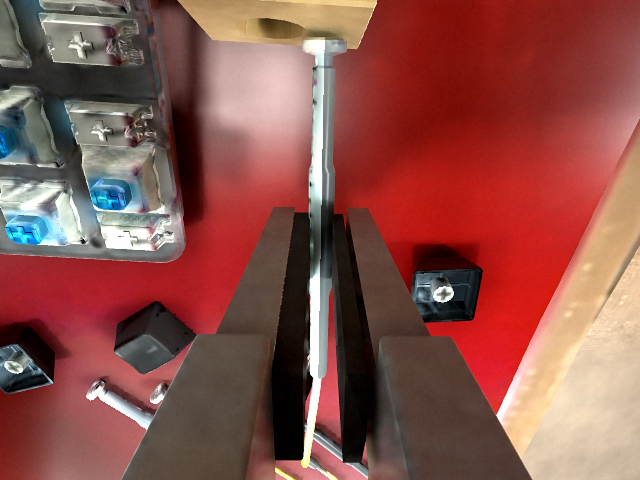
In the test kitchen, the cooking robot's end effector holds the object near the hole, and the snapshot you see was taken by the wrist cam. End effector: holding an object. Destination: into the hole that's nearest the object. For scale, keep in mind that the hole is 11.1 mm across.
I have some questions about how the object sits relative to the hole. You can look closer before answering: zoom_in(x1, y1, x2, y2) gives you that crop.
zoom_in(100, 0, 400, 300)
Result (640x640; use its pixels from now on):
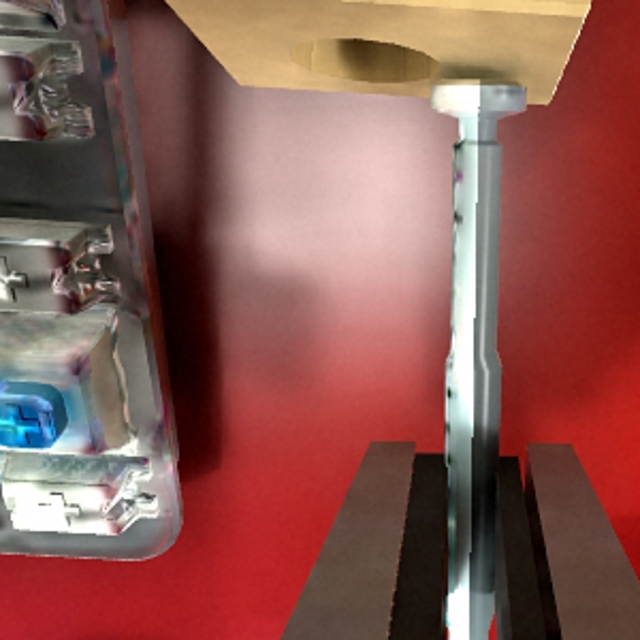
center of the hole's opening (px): (365, 62)
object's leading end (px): (478, 80)
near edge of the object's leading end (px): (482, 78)
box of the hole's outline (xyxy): [287, 38, 439, 82]
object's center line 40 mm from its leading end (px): (463, 564)
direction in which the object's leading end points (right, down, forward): [0.03, -0.91, -0.40]
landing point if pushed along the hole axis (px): (479, 70)

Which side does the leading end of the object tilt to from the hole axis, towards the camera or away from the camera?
towards

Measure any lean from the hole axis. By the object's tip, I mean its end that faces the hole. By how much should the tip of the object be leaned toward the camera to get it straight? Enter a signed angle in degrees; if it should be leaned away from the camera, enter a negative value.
-12°

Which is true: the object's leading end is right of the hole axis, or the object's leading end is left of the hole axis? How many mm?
right, 8.4 mm

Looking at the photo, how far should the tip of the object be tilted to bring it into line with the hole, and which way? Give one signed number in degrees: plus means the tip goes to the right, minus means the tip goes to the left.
2°

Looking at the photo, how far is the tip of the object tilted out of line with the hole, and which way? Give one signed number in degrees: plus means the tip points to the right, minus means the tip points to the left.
-2°
